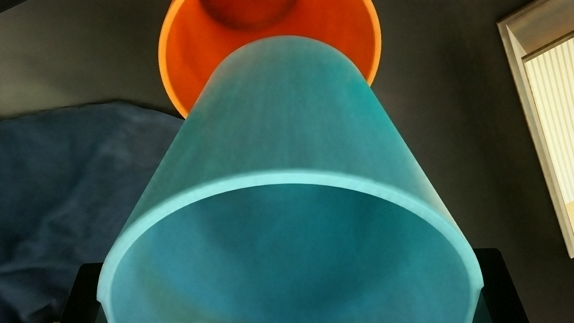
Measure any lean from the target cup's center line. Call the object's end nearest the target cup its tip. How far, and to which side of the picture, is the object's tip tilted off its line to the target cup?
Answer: 8° to the right
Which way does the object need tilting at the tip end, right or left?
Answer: Left
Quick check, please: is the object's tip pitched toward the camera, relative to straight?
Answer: No
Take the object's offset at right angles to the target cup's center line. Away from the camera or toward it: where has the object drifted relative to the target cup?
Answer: Away from it
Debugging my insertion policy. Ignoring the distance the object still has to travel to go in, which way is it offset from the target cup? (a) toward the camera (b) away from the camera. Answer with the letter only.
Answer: b
